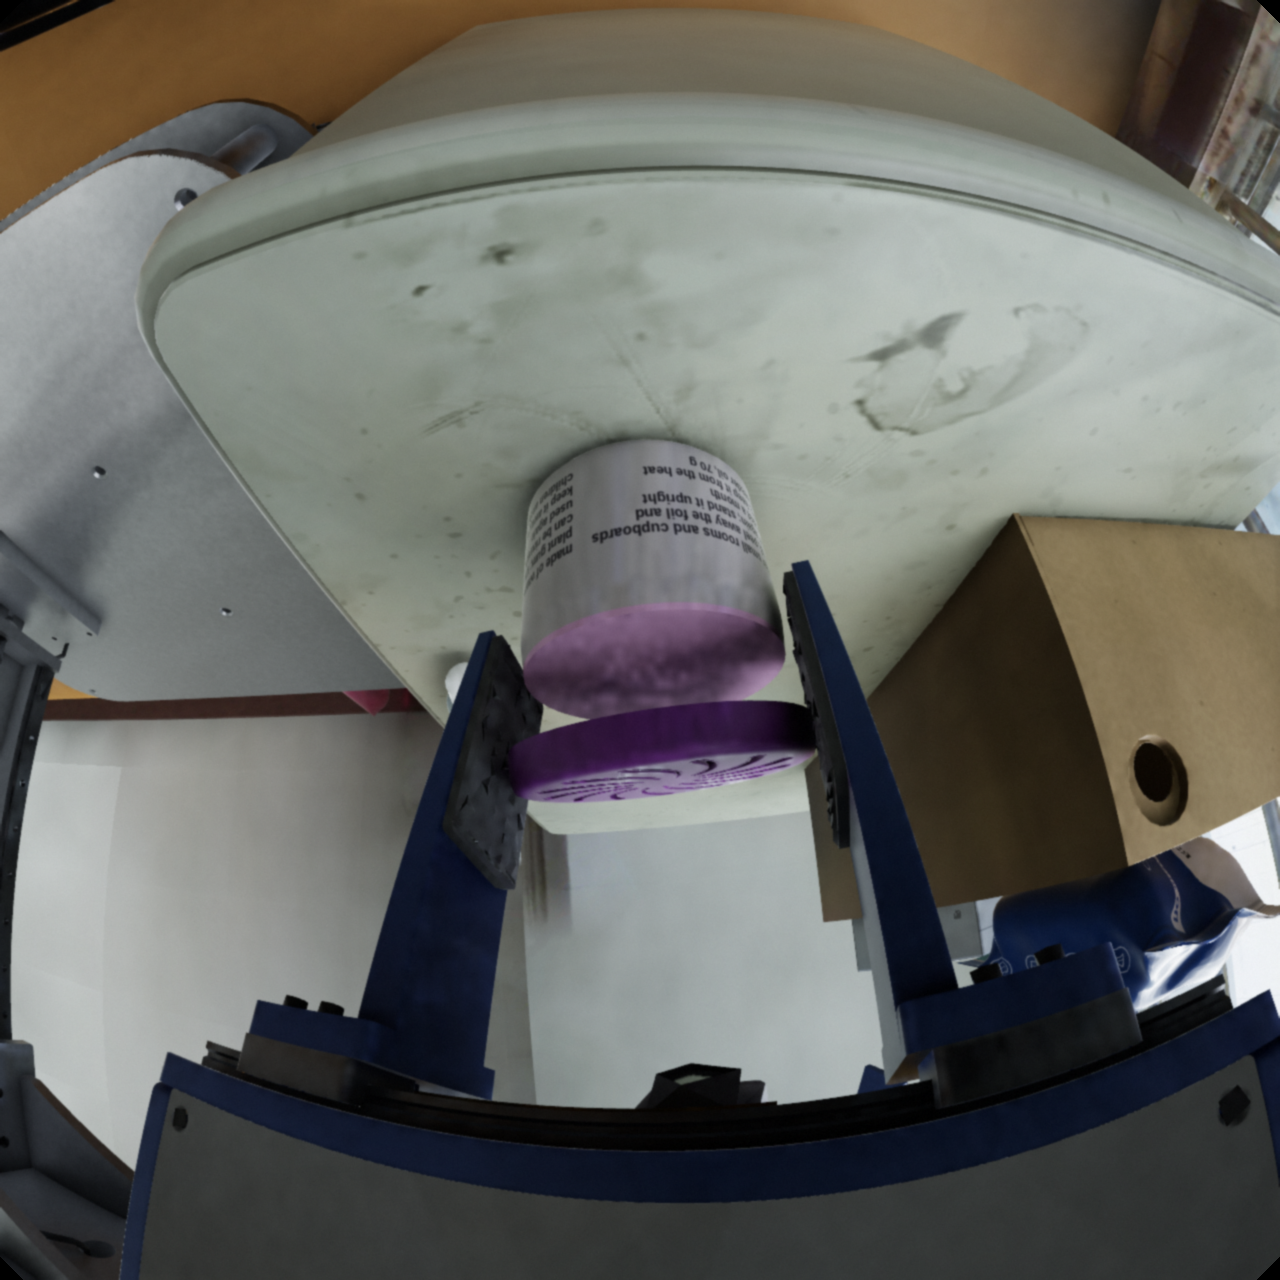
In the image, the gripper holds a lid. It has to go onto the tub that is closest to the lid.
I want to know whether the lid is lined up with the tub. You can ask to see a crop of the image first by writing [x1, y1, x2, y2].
[430, 460, 980, 1010]
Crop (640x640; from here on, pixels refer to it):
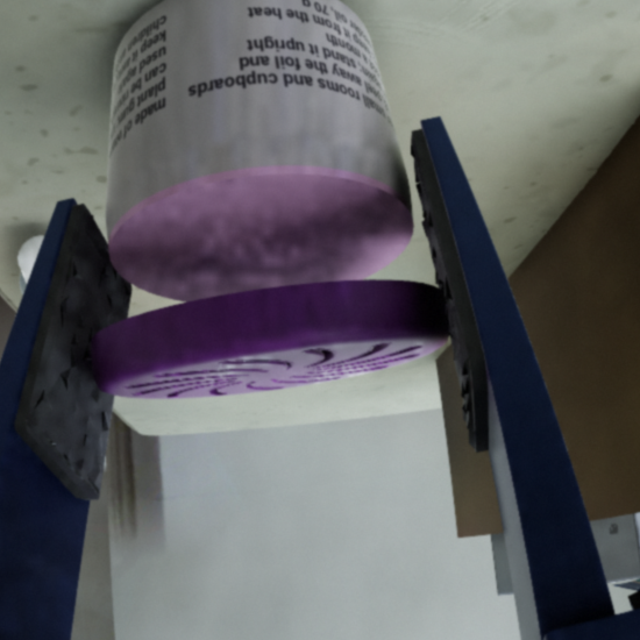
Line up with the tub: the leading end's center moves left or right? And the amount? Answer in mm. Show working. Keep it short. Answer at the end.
Leading end at x=268, y=328, tub at x=262, y=252
Gap along the axis ≈ 15.1 mm
Pushed straight on, it lands at x=260, y=251
Its miss has a component of 1.8 px left
Scale that way ≈ 5.4 px/mm
Offset = 1.8 / 5.4 = 0.3 mm
So: right, 0.3 mm
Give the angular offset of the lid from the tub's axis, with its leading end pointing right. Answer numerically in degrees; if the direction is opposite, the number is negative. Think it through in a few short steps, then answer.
Leading end at x=268, y=328
10 mm back along its center line: x=276, y=384
If it were straight, that would be at x=273, y=383
The difference has a component of 2.2 px right
At about 5.79 px/mm, that's 2.2 / 5.79 = 0.4 mm
Its rear end leans asin(0.4 / 10) = 2° that way, so its leading end points left
So: -2
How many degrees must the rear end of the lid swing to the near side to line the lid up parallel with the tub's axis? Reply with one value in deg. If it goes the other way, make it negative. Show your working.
Leading end at x=268, y=328
10 mm back along its center line: x=276, y=384
If it were straight, that would be at x=273, y=383
The difference has a component of 1.8 px to the far side
At about 1.33 px/mm, that's 1.8 / 1.33 = 1.4 mm
Its rear end leans asin(1.4 / 10) = 8° that way, so its leading end points to the near side
So: 8
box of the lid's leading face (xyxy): [90, 279, 443, 360]
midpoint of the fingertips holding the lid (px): x=258, y=215
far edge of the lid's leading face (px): x=270, y=353
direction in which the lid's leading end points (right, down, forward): [-0.13, -0.93, 0.34]
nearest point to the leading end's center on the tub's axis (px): x=270, y=329
